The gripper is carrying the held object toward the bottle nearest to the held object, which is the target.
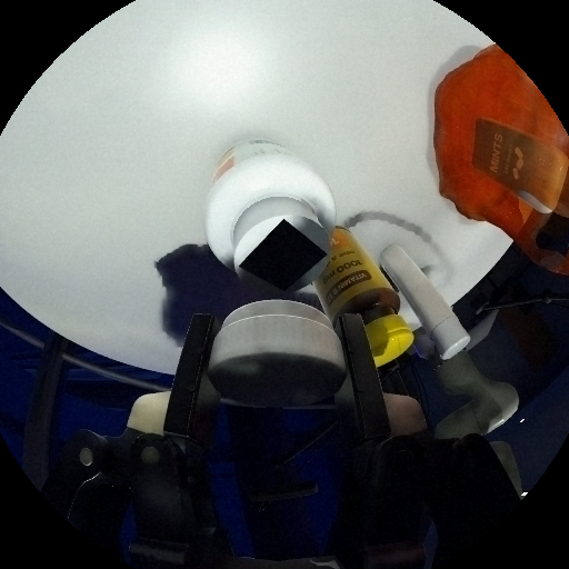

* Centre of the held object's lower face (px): [277, 339]
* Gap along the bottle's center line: 0.0177 m
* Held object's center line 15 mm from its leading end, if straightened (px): [287, 382]
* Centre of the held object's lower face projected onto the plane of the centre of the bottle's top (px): [268, 299]

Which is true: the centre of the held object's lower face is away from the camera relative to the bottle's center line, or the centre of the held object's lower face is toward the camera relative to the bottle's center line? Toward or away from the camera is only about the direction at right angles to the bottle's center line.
Away

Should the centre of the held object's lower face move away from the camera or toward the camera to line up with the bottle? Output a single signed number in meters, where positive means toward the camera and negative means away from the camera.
0.0164

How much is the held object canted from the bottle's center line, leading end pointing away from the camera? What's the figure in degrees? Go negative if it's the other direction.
5

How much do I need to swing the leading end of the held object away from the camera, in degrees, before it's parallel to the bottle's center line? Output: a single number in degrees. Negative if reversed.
-5

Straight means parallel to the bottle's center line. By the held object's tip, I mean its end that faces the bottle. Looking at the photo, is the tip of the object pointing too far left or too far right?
It's pointing too far right.

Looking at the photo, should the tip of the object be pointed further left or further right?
It should be pointed further left.
